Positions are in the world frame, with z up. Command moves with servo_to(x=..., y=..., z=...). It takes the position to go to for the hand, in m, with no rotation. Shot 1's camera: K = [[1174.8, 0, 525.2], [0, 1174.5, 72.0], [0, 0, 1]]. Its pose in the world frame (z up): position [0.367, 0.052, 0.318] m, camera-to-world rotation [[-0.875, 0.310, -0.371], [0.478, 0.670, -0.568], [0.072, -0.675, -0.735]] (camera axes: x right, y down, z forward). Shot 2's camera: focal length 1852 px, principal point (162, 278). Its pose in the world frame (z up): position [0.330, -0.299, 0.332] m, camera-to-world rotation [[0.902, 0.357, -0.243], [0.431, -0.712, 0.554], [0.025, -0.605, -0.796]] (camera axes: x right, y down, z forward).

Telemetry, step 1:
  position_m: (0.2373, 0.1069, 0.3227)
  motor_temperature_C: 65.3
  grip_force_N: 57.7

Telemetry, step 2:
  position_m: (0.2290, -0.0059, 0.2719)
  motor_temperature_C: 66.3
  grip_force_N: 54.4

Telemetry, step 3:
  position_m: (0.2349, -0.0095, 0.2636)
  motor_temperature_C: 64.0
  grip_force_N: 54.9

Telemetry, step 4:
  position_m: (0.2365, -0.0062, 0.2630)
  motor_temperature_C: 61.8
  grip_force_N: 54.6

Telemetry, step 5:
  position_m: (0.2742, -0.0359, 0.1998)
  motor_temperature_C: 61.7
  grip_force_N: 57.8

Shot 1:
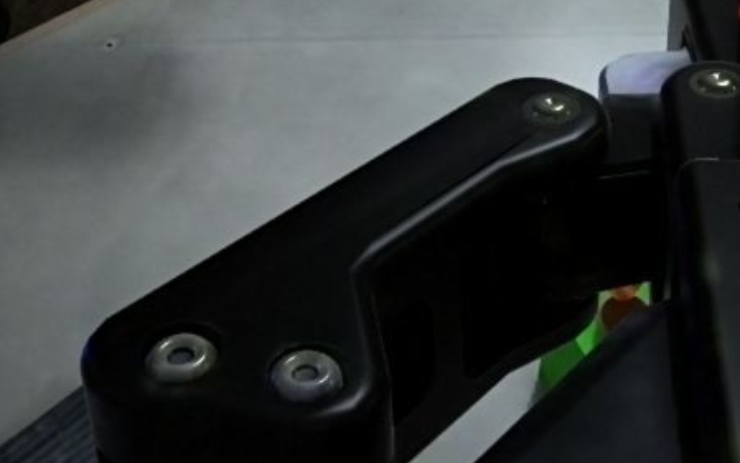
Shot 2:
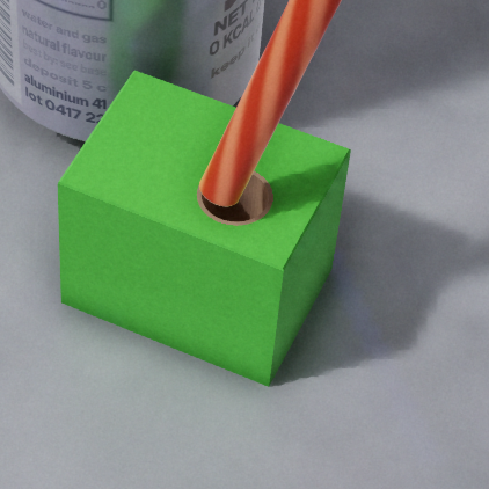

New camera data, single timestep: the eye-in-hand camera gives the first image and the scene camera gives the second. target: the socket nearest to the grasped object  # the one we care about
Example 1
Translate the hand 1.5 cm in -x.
servo_to(x=0.2592, y=-0.0359, z=0.1998)

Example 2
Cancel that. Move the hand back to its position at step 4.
servo_to(x=0.2365, y=-0.0062, z=0.2630)

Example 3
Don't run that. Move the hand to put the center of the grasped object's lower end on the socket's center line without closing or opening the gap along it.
servo_to(x=0.2756, y=-0.0301, z=0.1998)
